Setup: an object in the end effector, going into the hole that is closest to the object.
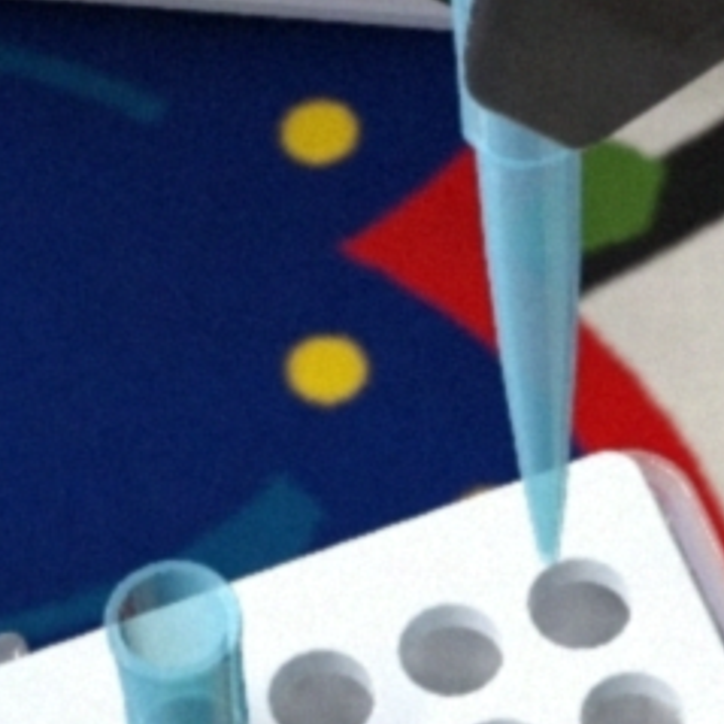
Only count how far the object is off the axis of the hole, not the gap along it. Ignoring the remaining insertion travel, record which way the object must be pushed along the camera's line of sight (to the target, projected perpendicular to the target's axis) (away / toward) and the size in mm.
Toward, 1 mm
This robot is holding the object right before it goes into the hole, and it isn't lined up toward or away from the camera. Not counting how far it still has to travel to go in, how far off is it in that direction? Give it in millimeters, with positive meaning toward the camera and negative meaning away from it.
-1 mm
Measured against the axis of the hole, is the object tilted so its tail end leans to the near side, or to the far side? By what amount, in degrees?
far side, 6°
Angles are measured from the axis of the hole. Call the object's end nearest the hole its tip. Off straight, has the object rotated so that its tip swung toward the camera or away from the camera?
Toward the camera
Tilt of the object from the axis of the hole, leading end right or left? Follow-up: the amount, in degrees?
right, 1°
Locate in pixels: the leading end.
[549, 557]
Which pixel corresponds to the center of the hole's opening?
[581, 602]
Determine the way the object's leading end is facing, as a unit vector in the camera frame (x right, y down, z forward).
[-0.01, 0.56, 0.83]
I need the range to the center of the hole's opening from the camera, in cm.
39.7 cm
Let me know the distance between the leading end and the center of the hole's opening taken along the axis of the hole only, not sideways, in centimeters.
0.5 cm
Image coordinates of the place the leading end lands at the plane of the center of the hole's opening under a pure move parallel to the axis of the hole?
[549, 588]
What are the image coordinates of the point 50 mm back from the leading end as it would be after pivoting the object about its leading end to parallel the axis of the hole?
[541, 197]
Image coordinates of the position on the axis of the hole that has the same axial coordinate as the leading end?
[580, 572]
